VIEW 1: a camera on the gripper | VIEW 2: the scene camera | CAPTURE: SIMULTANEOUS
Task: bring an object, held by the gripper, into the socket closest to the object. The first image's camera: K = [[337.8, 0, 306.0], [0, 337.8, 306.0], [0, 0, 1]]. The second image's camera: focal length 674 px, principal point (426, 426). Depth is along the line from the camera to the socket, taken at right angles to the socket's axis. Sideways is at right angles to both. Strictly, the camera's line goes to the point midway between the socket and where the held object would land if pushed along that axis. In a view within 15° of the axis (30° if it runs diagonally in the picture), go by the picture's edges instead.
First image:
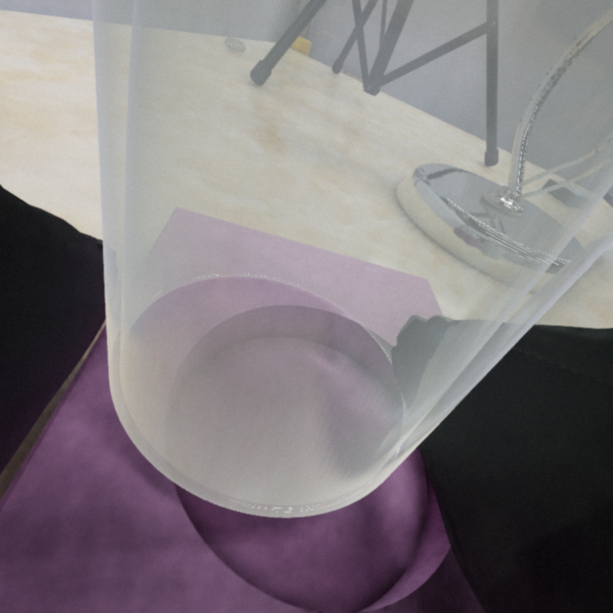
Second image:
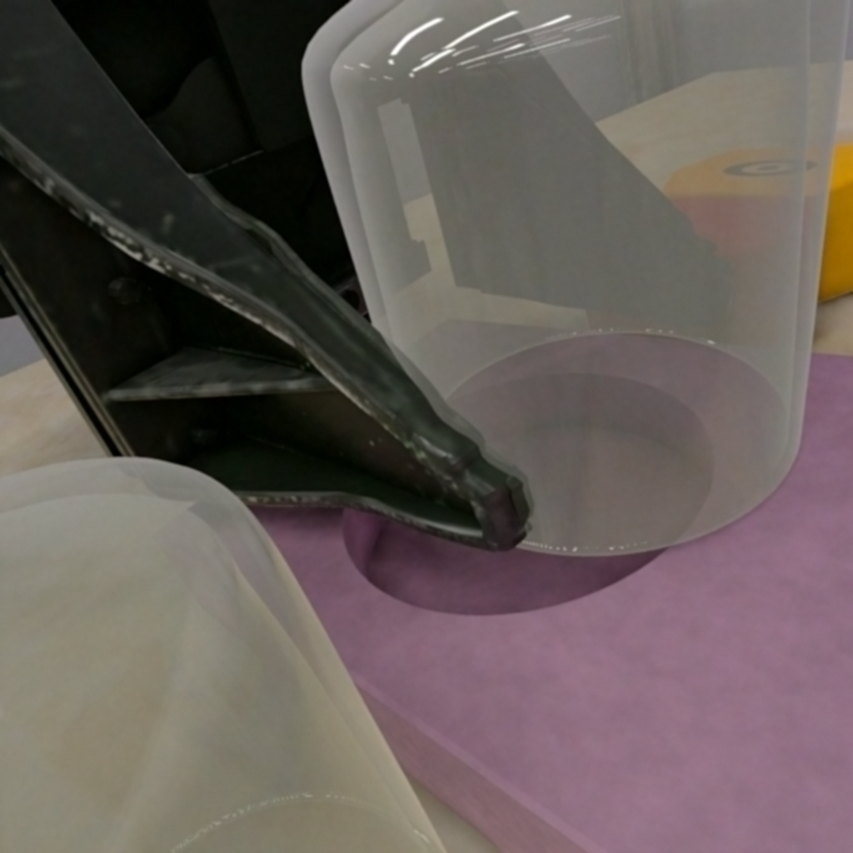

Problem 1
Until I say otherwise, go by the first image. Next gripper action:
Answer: Tilt the object's upper end 2.8 deg right and 4.9 deg to the near side, pivoting on its leading end. Shift the object 16.4 mm right and 2.7 mm to the near side. Then guide it straight in.
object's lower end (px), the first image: (275, 358)
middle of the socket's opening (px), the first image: (326, 412)
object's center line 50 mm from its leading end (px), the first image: (360, 136)
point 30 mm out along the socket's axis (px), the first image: (387, 327)
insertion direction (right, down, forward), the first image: [-0.32, 0.69, 0.65]
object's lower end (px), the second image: (593, 421)
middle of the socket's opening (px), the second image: (515, 470)
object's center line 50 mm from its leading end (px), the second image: (564, 144)
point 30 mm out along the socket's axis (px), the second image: (473, 329)
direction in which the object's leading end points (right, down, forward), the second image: [0.22, 0.80, 0.56]
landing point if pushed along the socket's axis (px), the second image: (596, 438)
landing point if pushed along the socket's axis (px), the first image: (271, 368)
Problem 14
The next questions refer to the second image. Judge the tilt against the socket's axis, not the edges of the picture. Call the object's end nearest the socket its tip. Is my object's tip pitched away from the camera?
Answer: Yes.
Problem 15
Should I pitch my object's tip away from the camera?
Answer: No.
